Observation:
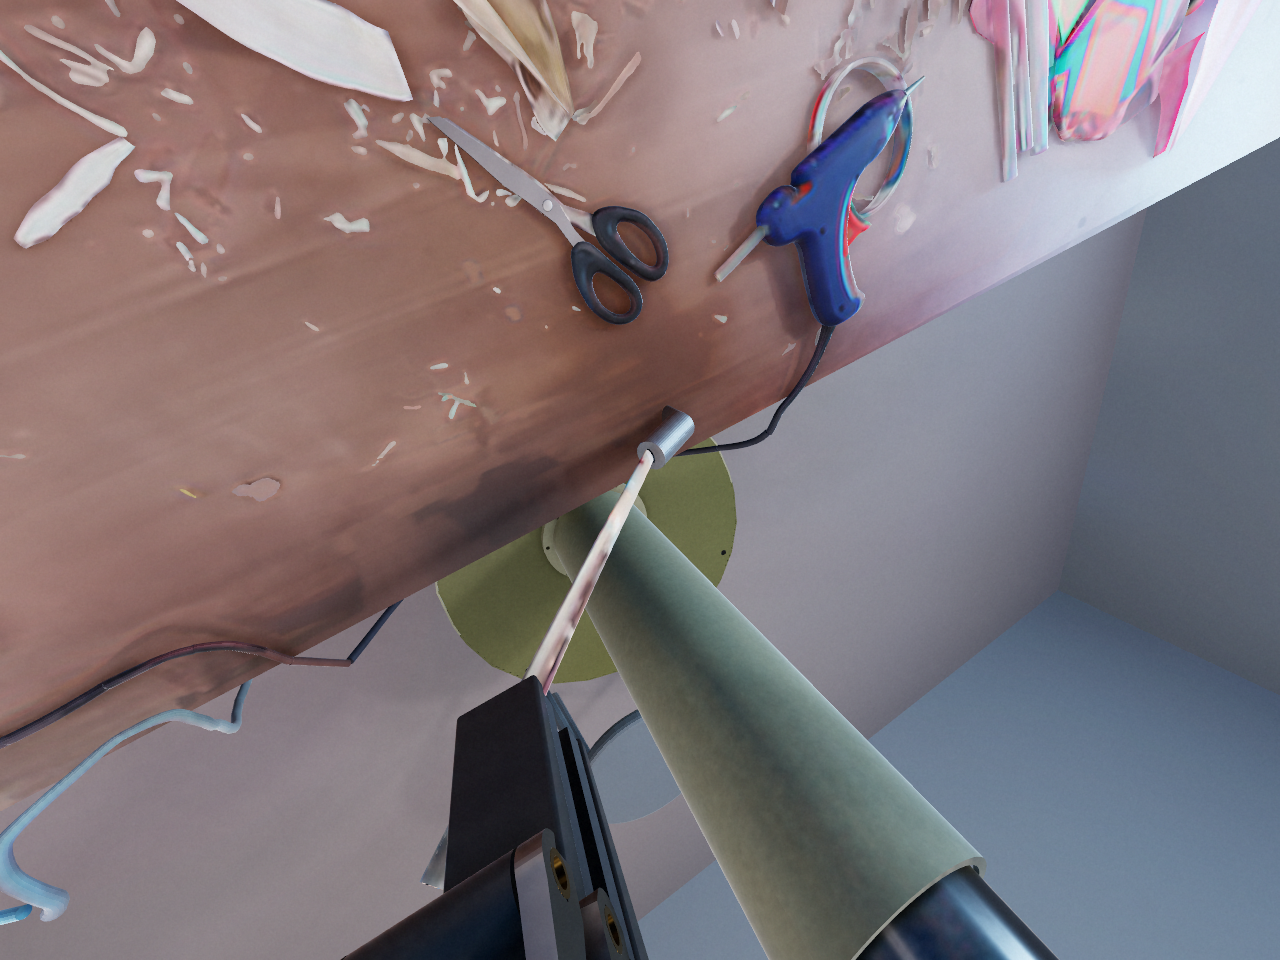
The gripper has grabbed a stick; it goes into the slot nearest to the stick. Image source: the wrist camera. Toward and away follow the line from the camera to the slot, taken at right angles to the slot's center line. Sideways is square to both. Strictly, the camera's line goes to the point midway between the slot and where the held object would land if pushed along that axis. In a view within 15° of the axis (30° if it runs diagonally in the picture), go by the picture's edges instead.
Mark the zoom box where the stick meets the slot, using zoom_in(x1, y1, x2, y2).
zoom_in(600, 420, 700, 520)
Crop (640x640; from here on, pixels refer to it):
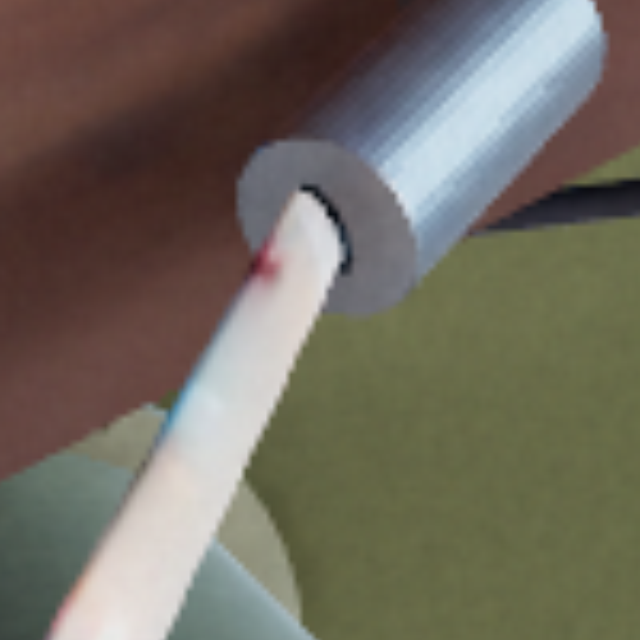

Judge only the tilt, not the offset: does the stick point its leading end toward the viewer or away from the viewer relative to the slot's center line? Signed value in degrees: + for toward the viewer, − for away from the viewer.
-16

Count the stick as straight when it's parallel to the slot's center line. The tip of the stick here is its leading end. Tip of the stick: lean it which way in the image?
Right

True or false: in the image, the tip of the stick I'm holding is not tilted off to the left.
False

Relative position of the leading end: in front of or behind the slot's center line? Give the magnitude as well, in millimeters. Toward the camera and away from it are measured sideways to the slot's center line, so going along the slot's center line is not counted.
In front, 2.3 mm
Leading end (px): [317, 224]
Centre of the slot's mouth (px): [325, 229]
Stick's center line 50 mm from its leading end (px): [192, 480]
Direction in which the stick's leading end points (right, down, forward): [0.23, -0.48, 0.85]
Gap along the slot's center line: 2.9 mm
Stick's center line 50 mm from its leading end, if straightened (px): [42, 505]
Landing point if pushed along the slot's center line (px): [331, 210]
